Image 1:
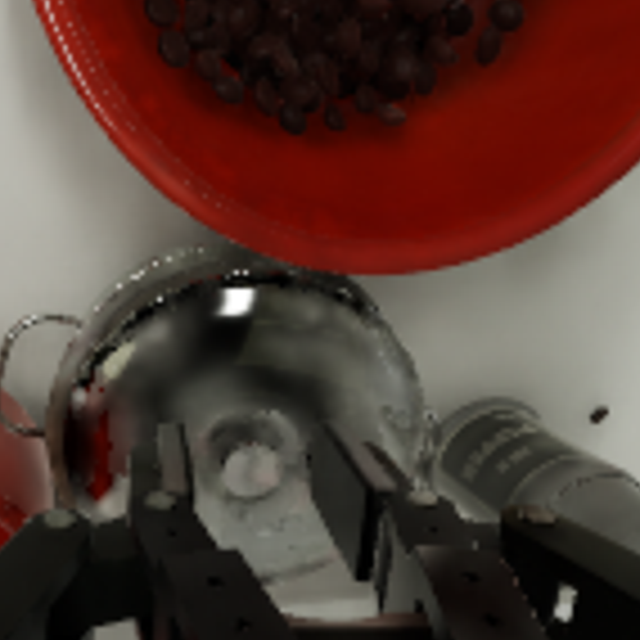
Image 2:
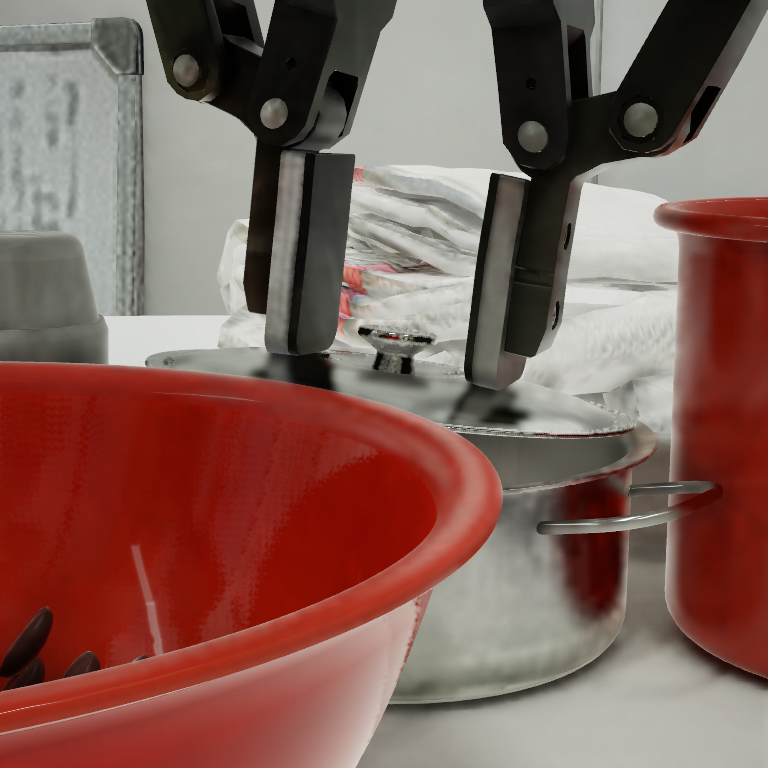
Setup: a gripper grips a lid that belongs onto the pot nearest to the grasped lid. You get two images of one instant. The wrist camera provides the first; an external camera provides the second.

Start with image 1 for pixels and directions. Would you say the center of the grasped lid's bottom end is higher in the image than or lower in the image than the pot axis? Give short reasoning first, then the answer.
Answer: Leading end at (244, 447), pot at (231, 429)
Gap along the axis ≈ 7.2 mm
Pushed straight on, it lands at (236, 436)
Its miss has a component of 7.1 px toward the bottom of the picture
Scale that way ≈ 3.45 px/mm
Offset = 7.1 / 3.45 = 2.1 mm
Final answer: Lower

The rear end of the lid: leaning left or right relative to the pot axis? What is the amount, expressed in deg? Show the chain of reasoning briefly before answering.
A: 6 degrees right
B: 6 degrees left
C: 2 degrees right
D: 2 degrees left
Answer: Leading end at (244, 447)
10 mm back along its center line: (251, 467)
If it were straight, that would be at (255, 463)
The difference has a component of 3.8 px left
At about 3.96 px/mm, that's 3.8 / 3.96 = 1.0 mm
Its rear end leans asin(1.0 / 10) = 6° that way, so its leading end points right
Final answer: B

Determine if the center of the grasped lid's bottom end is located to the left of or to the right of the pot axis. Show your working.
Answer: Leading end at (244, 447), pot at (231, 429)
Gap along the axis ≈ 7.2 mm
Pushed straight on, it lands at (236, 436)
Its miss has a component of 5.4 px right
Scale that way ≈ 3.64 px/mm
Offset = 5.4 / 3.64 = 1.5 mm
Final answer: Right

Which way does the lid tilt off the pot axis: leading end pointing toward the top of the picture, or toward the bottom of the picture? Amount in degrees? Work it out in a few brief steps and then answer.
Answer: Leading end at (244, 447)
10 mm back along its center line: (251, 467)
If it were straight, that would be at (255, 463)
The difference has a component of 3.8 px toward the bottom of the picture
At about 3.7 px/mm, that's 3.8 / 3.7 = 1.0 mm
Its rear end leans asin(1.0 / 10) = 6° that way, so its leading end points toward the top of the picture
Final answer: Up, 6 degrees

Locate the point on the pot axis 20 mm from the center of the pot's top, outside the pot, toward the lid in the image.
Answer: (253, 461)

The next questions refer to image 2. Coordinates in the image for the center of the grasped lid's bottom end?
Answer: (390, 391)

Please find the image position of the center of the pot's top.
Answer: (394, 431)

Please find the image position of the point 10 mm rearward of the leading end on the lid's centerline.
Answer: (397, 339)

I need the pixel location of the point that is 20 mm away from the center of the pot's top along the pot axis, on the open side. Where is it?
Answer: (394, 326)

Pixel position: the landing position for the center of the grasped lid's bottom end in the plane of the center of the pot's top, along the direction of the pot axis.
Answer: (390, 428)

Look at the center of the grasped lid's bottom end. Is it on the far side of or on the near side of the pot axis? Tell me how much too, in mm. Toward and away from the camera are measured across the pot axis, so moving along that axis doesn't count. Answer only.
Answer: Far side, 2.4 mm

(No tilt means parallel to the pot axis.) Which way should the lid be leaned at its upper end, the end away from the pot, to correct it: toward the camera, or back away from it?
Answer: Toward the camera

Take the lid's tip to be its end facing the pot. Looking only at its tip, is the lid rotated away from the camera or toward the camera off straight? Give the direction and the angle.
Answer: Toward the camera, 4°
